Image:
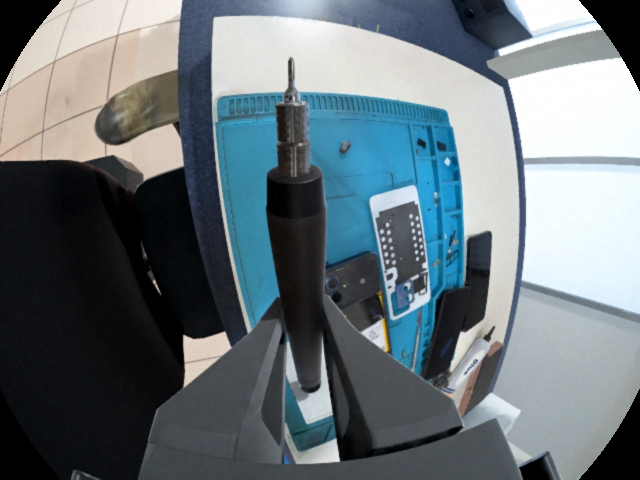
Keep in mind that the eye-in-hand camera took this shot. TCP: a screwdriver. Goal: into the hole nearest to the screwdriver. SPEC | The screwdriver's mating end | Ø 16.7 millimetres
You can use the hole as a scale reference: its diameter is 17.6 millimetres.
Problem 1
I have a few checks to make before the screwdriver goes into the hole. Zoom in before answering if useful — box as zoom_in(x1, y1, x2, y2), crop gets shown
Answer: zoom_in(240, 340, 340, 440)
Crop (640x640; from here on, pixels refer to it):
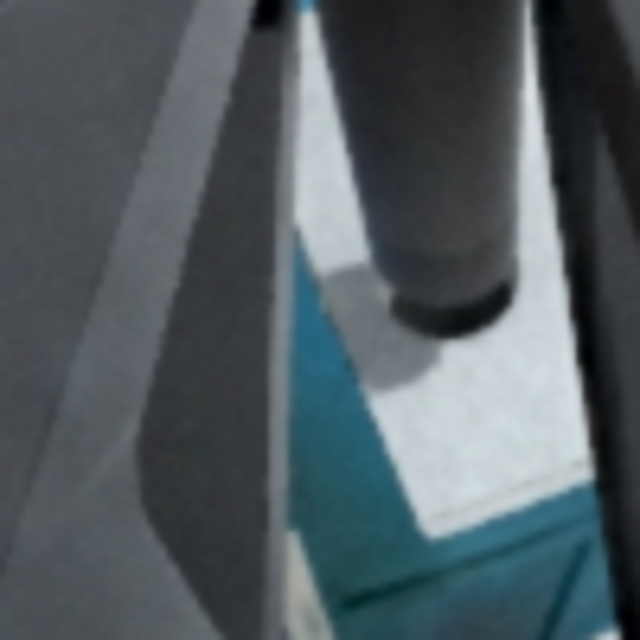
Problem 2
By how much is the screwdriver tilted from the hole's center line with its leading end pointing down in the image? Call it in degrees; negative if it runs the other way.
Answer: 7
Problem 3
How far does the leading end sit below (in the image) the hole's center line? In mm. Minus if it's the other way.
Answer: 0.4
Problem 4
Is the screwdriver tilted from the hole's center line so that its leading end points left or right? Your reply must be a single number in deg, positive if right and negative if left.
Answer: 0
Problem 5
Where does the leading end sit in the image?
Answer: [443, 241]
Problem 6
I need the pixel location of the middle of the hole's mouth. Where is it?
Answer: [447, 272]
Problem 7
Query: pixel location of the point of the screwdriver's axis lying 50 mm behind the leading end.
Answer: [425, 47]
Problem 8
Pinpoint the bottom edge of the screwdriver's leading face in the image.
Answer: [441, 309]
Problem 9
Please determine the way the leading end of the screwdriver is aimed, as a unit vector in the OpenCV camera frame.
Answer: [-0.01, 0.79, 0.61]
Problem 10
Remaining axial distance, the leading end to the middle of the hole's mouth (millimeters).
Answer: Hard to tell when looking along the axis: probably 13 to 34 mm. A side view would help.
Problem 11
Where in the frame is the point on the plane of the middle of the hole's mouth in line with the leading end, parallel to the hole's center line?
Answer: [447, 275]
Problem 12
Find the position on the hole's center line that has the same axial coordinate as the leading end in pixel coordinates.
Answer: [443, 238]
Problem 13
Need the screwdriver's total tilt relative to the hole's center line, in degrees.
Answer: 7°
